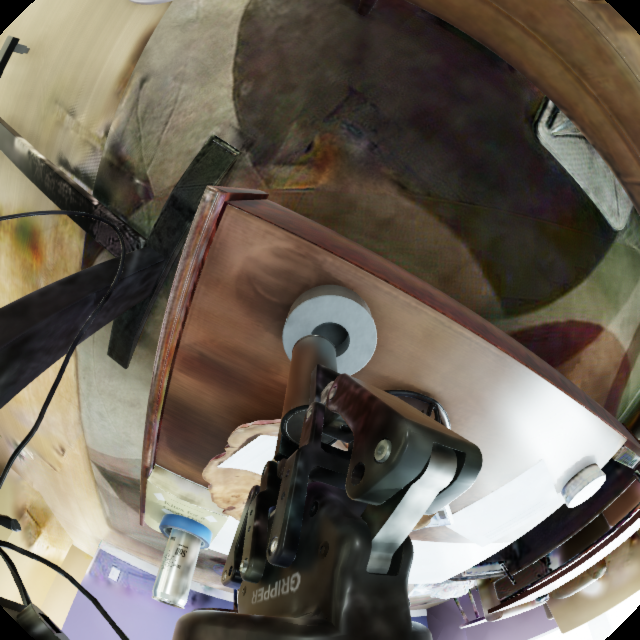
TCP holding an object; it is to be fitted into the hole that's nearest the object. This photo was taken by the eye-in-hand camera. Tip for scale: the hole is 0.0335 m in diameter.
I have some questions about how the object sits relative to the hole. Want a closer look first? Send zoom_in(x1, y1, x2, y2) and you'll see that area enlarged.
zoom_in(270, 290, 390, 410)
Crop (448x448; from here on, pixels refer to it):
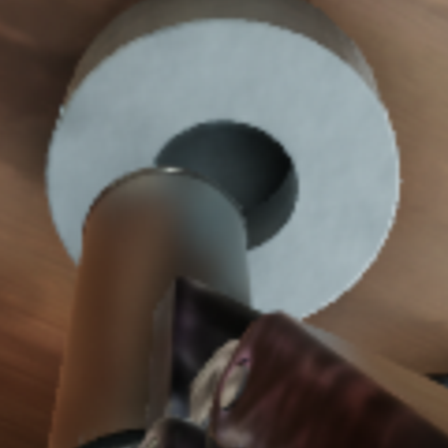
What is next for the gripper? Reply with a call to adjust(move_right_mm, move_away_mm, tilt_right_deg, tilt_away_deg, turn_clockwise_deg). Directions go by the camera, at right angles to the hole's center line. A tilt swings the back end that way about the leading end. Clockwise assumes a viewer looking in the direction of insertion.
adjust(11.6, 2.7, -2, 1, 0)
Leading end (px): (165, 240)
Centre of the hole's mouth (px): (223, 189)
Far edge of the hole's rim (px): (219, 254)
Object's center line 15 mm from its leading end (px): (163, 278)
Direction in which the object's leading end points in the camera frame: [0.00, -0.38, 0.93]
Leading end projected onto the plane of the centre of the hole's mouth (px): (171, 176)
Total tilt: 2°
